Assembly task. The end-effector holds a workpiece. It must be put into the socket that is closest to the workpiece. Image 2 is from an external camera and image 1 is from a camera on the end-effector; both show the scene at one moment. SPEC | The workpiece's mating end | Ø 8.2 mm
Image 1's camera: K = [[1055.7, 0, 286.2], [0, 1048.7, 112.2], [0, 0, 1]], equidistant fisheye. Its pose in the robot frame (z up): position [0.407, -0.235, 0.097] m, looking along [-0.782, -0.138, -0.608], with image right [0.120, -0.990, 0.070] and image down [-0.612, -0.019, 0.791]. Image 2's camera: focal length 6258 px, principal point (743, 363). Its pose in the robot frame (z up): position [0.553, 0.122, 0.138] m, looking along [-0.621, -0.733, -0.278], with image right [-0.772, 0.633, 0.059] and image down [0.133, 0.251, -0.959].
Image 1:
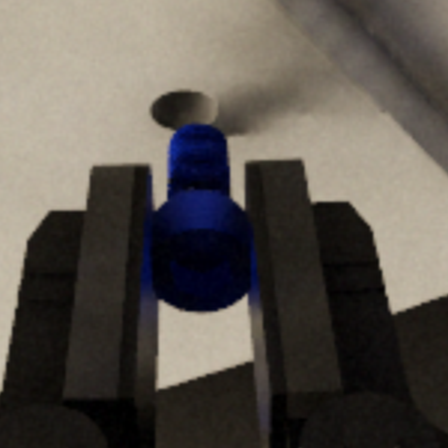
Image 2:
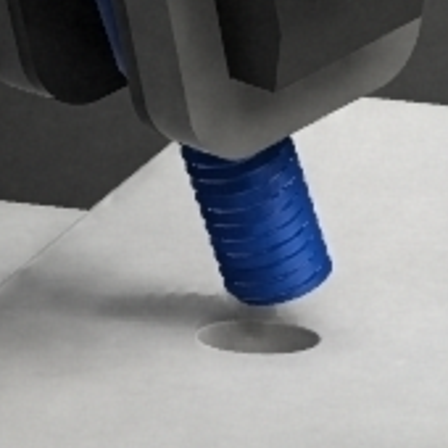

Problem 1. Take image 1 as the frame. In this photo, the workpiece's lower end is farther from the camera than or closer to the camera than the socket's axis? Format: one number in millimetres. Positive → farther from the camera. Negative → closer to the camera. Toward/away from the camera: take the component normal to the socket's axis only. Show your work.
Image 1: leading end at (198, 146), socket at (184, 111)
Image 2: leading end at (279, 277), socket at (258, 335)
Let g be the gap along the axis, d the offset away from image 1's camera, and s the offset to the right in image 1
s ≈ 1.9 mm
In image 1 it looks 4.8 mm out along the axis: 0.79 g + 0.61 d - 0.01 s = 4.8
In image 2 it looks 1.4 mm across the axis (right is positive): 0.78 d - 0.63 s = 1.4
Solving: g = 3.5 mm, d = 3.3 mm
So: 3.3

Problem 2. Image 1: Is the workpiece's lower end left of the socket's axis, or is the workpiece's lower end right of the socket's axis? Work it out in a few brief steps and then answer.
Leading end at (198, 146), socket at (184, 111)
Gap along the axis ≈ 3.6 mm
Pushed straight in, it lands at (197, 125)
Its miss has a component of 13.6 px right
Scale that way ≈ 7.22 px/mm
Offset = 13.6 / 7.22 = 1.9 mm
So: Right

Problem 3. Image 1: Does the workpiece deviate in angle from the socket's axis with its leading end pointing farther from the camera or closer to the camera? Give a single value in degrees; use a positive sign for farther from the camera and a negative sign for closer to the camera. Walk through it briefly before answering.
If it were straight, the workpiece would be seen about 54° from end-on
It's seen about 31° from end-on
Its rear end leans 54 - 31 = 23° closer to the camera, so its leading end points farther from the camera
So: 23

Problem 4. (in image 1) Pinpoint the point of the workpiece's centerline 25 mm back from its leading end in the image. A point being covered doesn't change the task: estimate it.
(200, 255)

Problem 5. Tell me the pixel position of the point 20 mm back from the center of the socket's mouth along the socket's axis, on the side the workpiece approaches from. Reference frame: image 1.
(186, 236)

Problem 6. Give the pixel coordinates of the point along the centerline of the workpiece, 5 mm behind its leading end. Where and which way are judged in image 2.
(261, 221)

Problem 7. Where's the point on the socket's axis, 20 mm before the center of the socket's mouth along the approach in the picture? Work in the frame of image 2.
(268, 73)

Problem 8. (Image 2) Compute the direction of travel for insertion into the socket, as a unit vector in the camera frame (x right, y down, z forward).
[-0.06, 0.96, 0.28]

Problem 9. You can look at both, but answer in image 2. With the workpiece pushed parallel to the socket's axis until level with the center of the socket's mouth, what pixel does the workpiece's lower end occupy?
(277, 323)

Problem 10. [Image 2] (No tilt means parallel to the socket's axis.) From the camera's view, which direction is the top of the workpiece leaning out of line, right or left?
Left

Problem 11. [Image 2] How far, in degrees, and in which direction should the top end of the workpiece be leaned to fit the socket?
17° to the right
